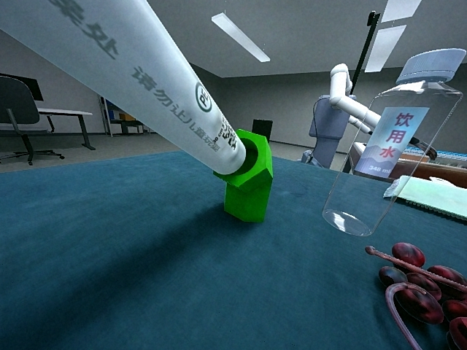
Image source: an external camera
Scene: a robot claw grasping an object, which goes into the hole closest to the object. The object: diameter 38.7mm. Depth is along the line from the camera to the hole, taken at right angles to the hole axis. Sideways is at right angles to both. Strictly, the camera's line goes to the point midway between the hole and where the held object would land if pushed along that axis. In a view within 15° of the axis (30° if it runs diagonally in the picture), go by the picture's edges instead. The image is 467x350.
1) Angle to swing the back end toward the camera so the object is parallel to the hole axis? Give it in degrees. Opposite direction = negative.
+1

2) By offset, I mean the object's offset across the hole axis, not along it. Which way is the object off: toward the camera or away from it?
Away from the camera, 7 mm.

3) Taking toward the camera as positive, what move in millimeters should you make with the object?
7 mm
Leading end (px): (227, 156)
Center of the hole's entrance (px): (238, 156)
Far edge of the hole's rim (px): (226, 144)
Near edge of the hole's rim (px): (251, 169)
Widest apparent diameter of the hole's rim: 41 px
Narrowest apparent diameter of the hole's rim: 34 px
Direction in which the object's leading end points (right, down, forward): [0.39, 0.31, 0.86]
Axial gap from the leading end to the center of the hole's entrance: 1 mm
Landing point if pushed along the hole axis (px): (228, 157)
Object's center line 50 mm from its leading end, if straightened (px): (197, 127)
